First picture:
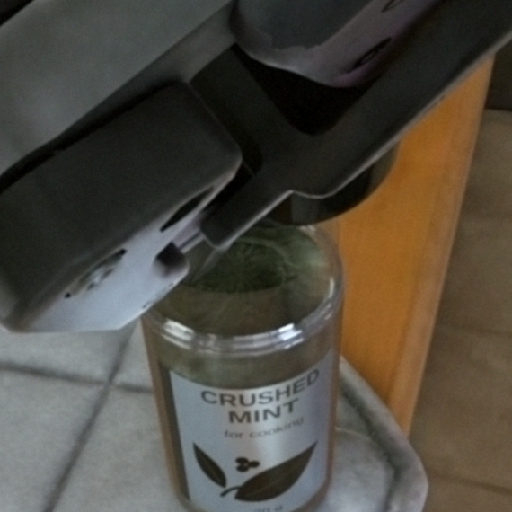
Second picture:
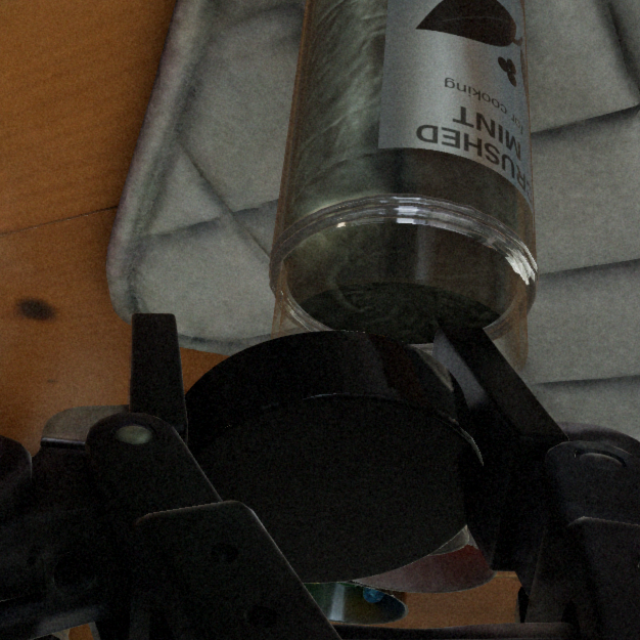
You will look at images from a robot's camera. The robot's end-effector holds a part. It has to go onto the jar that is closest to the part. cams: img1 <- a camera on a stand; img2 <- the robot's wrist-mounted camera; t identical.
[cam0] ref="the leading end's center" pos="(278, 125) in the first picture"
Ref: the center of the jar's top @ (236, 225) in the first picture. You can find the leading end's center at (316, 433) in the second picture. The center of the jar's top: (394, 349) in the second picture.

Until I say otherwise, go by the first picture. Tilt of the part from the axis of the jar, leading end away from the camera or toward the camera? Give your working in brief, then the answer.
If it were straight, the part would be seen about 57° from end-on
It's seen about 39° from end-on
Its rear end leans 57 - 39 = 18° toward the camera, so its leading end points away from the camera
Answer: away

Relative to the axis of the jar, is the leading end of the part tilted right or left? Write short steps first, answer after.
Leading end at (278, 125)
10 mm back along its center line: (280, 88)
If it were straight, that would be at (278, 76)
The difference has a component of 1.7 px right
At about 5.7 px/mm, that's 1.7 / 5.7 = 0.3 mm
Its rear end leans asin(0.3 / 10) = 2° that way, so its leading end points left
Answer: left

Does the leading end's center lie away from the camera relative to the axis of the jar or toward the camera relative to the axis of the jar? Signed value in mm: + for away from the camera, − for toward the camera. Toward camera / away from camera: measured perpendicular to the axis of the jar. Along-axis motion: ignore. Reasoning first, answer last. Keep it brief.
The first picture: leading end at (278, 125), jar at (236, 225)
The second picture: leading end at (316, 433), jar at (394, 349)
Let g be the gap along the axis, d the offset away from the first picture's camera, and s the offset to the right in the first picture
s ≈ 8.8 mm
In the first picture it looks 17.8 mm out along the axis: 0.77 g + 0.64 d - 0.02 s = 17.8
In the second picture it looks -11.0 mm across the axis (right is positive): -0.78 d - 0.62 s = -11.0
Solving: g = 17.4 mm, d = 7.1 mm
Answer: +7.1

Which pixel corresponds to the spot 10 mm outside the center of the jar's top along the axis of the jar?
(233, 184)

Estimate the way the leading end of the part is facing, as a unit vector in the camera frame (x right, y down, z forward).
[0.04, 0.39, 0.92]

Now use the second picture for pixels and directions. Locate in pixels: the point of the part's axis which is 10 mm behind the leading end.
(326, 487)

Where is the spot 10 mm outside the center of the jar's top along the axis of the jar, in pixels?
(392, 404)

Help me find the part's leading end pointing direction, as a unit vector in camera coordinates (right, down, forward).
[0.02, -0.65, 0.76]

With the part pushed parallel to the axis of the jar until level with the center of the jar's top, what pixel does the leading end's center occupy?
(325, 337)

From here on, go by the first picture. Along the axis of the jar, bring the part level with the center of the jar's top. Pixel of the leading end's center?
(279, 201)

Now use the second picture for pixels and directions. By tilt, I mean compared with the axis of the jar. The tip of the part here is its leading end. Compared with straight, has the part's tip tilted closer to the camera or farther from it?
Farther from the camera.
